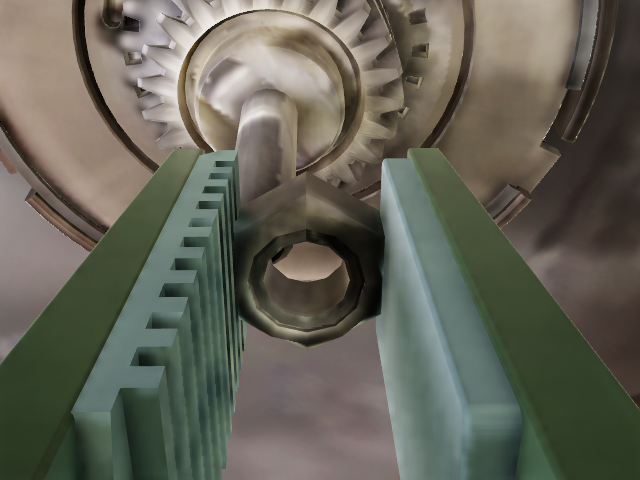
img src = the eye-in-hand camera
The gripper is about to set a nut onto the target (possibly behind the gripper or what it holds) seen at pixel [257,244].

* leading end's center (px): (306, 247)
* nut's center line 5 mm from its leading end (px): (306, 267)
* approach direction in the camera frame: [-0.01, -0.61, 0.79]
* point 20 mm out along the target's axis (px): (245, 367)
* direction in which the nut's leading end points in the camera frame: [-0.01, -0.44, 0.90]
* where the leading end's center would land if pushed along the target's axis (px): (307, 232)
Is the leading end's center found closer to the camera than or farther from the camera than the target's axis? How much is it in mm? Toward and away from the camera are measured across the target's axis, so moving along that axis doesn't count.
closer, 2.2 mm
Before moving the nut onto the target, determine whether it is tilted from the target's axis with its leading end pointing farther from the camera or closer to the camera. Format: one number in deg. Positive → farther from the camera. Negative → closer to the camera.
11.9
